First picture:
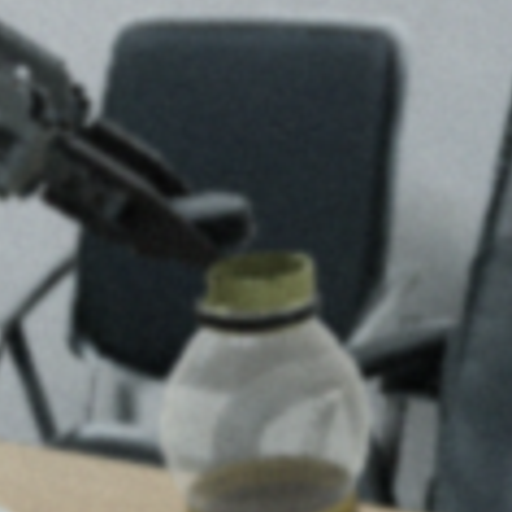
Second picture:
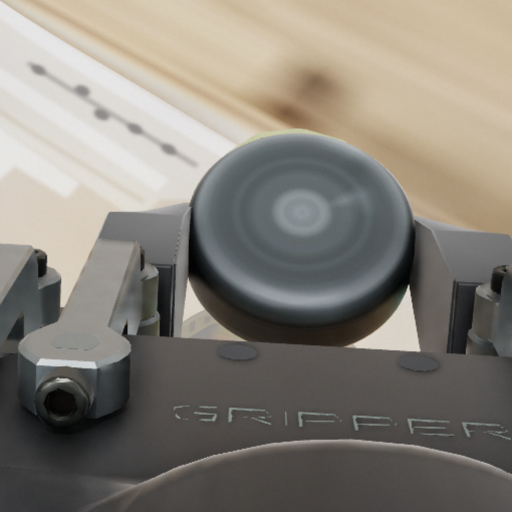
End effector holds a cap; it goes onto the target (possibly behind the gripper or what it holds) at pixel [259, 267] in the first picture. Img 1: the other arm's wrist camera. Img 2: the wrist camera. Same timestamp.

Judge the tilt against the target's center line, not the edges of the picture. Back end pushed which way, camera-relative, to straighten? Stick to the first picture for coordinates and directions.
Toward the camera.

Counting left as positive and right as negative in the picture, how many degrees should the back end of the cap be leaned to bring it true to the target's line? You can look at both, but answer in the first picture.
-2°

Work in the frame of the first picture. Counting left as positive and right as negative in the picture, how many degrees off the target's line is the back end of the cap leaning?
2°

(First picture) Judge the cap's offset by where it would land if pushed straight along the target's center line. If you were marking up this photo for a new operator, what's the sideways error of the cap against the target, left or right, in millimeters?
Left, 21.7 mm

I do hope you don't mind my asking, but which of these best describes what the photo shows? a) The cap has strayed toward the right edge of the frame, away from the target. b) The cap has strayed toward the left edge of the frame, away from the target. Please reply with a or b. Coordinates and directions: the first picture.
b
